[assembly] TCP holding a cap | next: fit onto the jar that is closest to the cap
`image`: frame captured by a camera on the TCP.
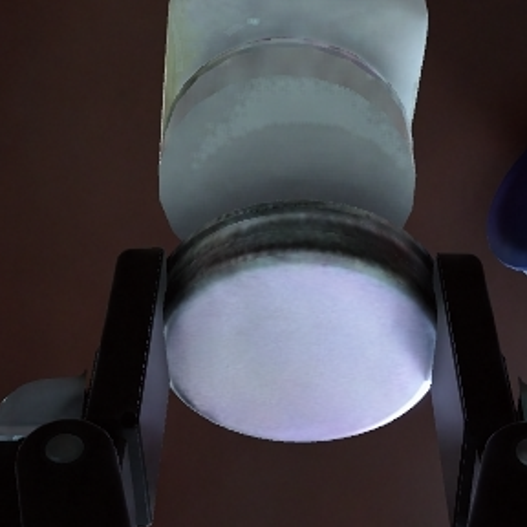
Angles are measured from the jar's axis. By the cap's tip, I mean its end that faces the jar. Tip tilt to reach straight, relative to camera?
8.3° away from the camera.
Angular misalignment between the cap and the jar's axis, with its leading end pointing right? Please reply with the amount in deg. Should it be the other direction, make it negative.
-0.2
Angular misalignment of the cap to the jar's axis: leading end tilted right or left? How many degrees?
0.2° left
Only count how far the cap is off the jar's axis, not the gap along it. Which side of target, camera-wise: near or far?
Far.
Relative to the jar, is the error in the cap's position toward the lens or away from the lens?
Away from the lens
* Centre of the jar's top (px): (286, 187)
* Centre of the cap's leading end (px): (299, 303)
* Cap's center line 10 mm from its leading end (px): (299, 353)
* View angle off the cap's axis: 47.4°
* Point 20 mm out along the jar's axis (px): (283, 269)
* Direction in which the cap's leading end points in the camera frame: [0.03, -0.64, 0.77]
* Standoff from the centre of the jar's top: 4.7 mm
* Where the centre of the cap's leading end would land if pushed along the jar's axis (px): (300, 284)
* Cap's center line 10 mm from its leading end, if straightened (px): (299, 346)
